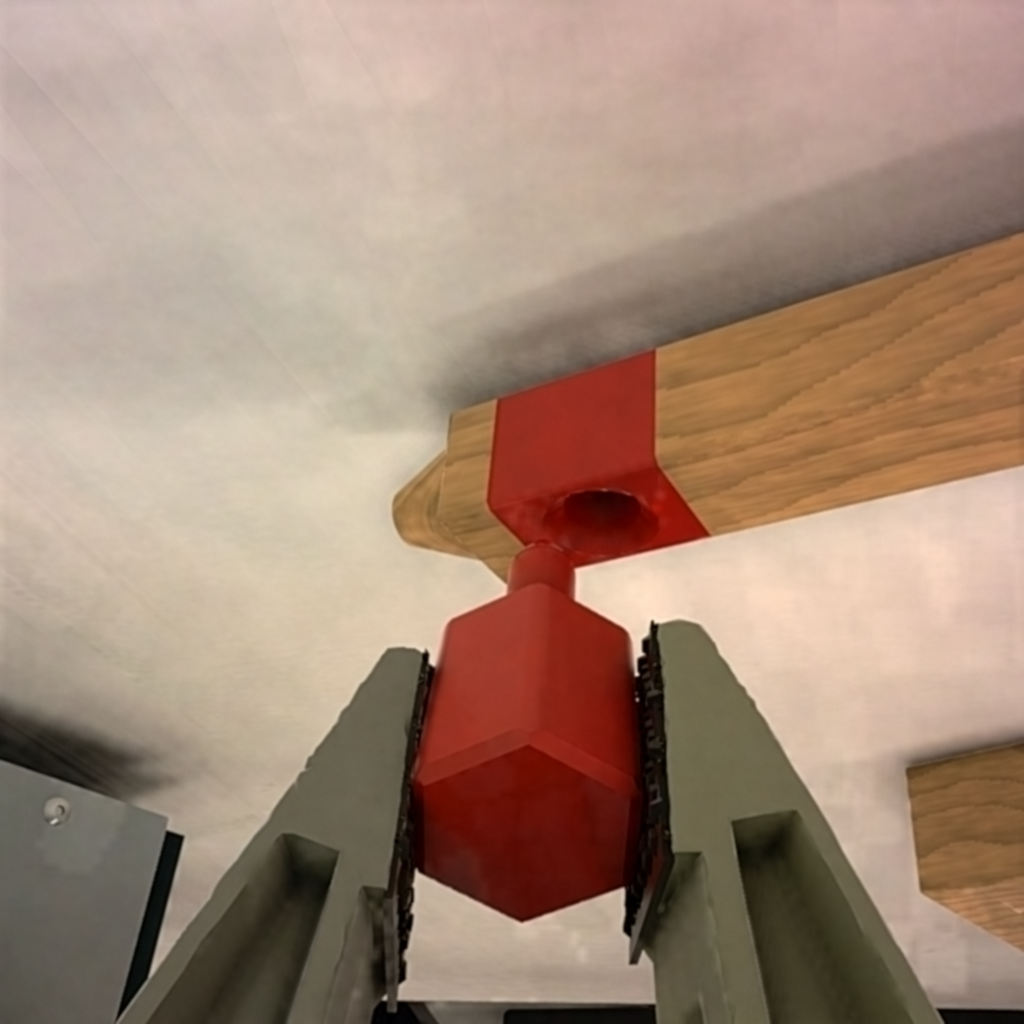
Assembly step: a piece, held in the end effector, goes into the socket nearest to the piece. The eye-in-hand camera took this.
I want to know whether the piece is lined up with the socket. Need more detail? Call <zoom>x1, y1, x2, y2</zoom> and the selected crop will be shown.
<zoom>380, 480, 830, 930</zoom>
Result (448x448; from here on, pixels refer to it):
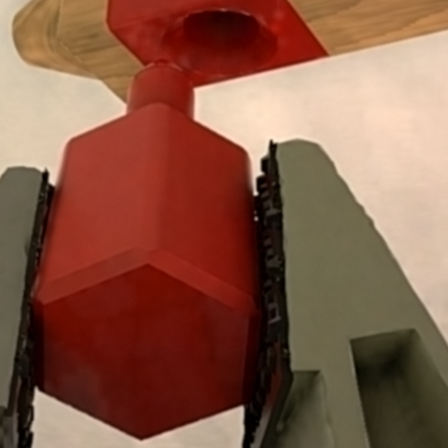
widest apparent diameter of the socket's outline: 105 px
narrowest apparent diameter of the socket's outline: 58 px
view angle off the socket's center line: 56°
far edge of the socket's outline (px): (217, 71)
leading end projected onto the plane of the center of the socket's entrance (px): (164, 43)
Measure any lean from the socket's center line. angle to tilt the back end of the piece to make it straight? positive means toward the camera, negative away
-29°
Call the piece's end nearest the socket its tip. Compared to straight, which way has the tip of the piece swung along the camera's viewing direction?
Away from the camera
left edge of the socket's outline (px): (167, 40)
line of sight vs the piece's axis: 29°
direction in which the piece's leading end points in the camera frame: [0.06, -0.45, 0.89]
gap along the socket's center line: 4 mm
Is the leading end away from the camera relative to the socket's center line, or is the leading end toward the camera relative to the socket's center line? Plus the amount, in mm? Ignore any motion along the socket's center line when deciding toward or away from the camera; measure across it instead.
away, 1 mm
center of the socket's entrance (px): (220, 43)
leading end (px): (162, 70)
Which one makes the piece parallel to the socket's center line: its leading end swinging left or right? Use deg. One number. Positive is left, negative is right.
-1
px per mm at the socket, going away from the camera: 5.1
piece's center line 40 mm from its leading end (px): (146, 319)
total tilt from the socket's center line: 29°
